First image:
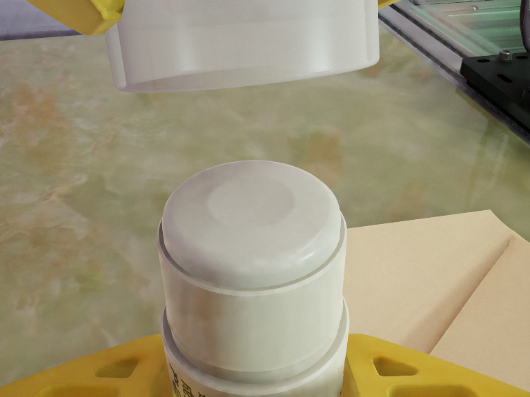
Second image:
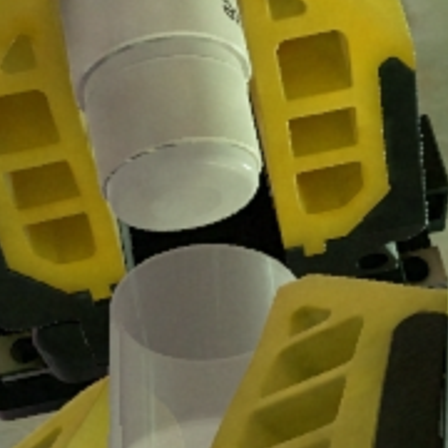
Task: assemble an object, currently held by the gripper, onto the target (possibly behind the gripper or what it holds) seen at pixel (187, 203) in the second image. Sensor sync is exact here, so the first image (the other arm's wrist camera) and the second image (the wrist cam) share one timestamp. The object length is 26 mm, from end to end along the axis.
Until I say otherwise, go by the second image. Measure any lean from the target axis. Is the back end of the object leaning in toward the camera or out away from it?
toward
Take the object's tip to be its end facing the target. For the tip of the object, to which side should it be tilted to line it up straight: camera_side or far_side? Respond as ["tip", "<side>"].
["tip", "camera_side"]
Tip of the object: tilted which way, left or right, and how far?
6° to the right
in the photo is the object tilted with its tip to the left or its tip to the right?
right
